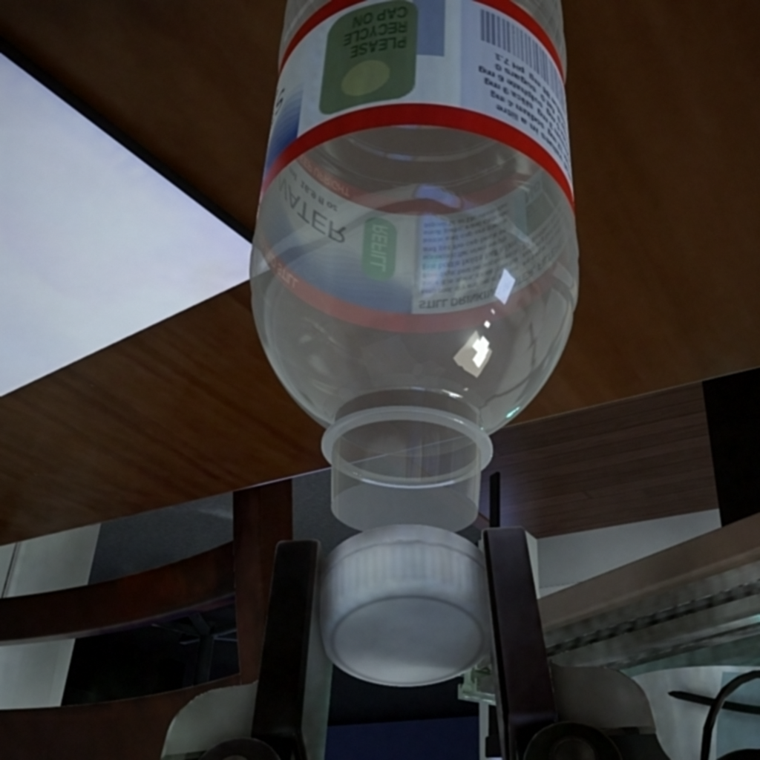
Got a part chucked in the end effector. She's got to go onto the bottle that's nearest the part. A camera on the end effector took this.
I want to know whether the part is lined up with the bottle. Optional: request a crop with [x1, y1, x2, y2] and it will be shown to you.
[290, 450, 550, 710]
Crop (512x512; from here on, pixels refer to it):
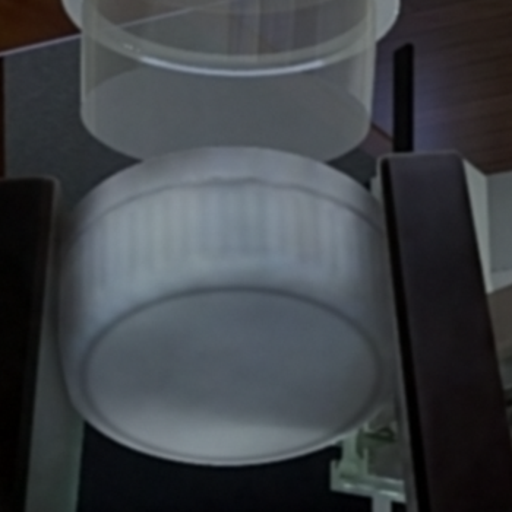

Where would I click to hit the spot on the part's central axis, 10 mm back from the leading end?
(230, 359)

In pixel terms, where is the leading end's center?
(227, 257)

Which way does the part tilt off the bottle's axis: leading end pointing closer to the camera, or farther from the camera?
Farther

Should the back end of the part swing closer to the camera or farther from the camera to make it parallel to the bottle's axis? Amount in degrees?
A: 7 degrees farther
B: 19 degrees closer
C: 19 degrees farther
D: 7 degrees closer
C

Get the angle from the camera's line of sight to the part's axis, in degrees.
53 degrees

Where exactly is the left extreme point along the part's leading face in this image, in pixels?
(55, 257)

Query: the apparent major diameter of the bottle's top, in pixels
292 px

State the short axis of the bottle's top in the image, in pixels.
114 px

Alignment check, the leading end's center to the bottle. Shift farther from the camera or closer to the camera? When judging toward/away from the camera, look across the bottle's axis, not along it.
Closer

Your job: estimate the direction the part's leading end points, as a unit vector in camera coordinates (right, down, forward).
[-0.01, -0.65, 0.76]

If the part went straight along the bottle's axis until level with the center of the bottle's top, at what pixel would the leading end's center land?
(231, 142)

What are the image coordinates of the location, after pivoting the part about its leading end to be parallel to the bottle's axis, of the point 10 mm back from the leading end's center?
(222, 376)

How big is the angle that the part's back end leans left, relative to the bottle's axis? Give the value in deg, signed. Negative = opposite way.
-3

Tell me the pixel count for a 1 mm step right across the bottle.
11.8

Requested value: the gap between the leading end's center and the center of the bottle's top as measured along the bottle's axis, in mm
10 mm

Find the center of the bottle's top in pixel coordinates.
(224, 121)

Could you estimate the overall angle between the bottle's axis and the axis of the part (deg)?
19 degrees
